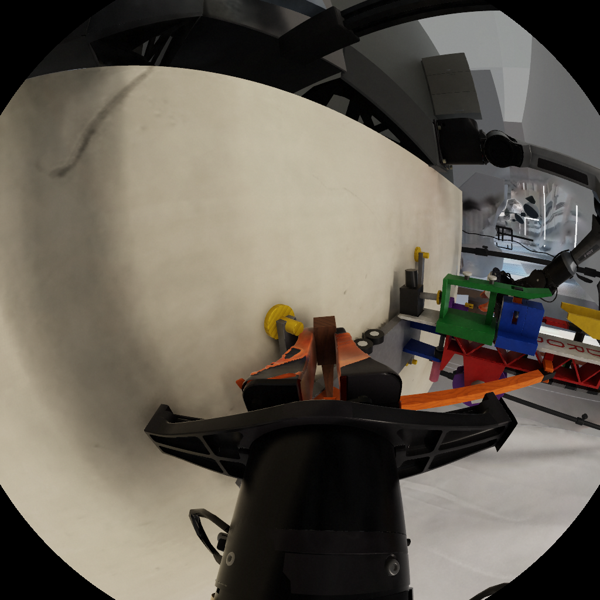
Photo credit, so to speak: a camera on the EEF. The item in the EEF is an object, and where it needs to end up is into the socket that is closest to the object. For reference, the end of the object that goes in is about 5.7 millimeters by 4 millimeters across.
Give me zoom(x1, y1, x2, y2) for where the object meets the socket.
zoom(270, 340, 370, 440)
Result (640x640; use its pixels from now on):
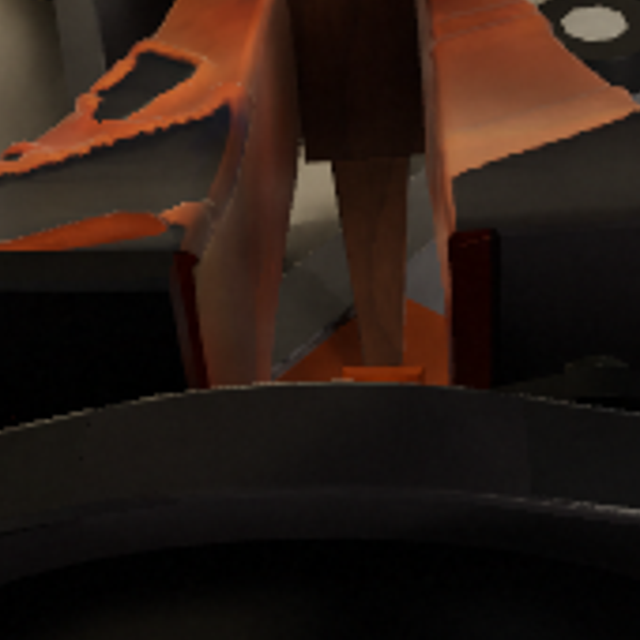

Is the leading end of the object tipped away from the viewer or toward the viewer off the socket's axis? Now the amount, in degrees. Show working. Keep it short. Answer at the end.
Leading end at (383,355)
50 mm back along its center line: (362,54)
If it were straight, that would be at (363,23)
The difference has a component of 28.5 px toward the viewer
At about 4.82 px/mm, that's 28.5 / 4.82 = 5.9 mm
Its rear end leans asin(5.9 / 50) = 7° that way, so its leading end points away from the viewer
So: Away, 7°

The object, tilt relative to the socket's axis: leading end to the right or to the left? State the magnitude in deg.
0°

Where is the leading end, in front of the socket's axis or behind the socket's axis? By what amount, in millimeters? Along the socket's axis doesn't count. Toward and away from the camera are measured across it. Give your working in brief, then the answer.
Leading end at (383,355), socket at (383,383)
Gap along the axis ≈ 1.2 mm
Pushed straight in, it lands at (383,361)
Its miss has a component of 21.9 px away from the viewer
Scale that way ≈ 5.36 px/mm
Offset = 21.9 / 5.36 = 4.1 mm
So: Behind, 4.1 mm

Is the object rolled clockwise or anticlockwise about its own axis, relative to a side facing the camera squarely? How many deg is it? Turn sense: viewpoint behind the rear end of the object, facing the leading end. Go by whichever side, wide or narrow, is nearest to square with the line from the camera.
Unclear from this view: somewhere between 22° clockwise and 7° anticlockwise. A closer look or another angle would help.
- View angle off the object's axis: 40°
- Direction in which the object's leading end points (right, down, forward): [0.12, 0.88, 0.45]
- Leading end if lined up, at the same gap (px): (383,377)
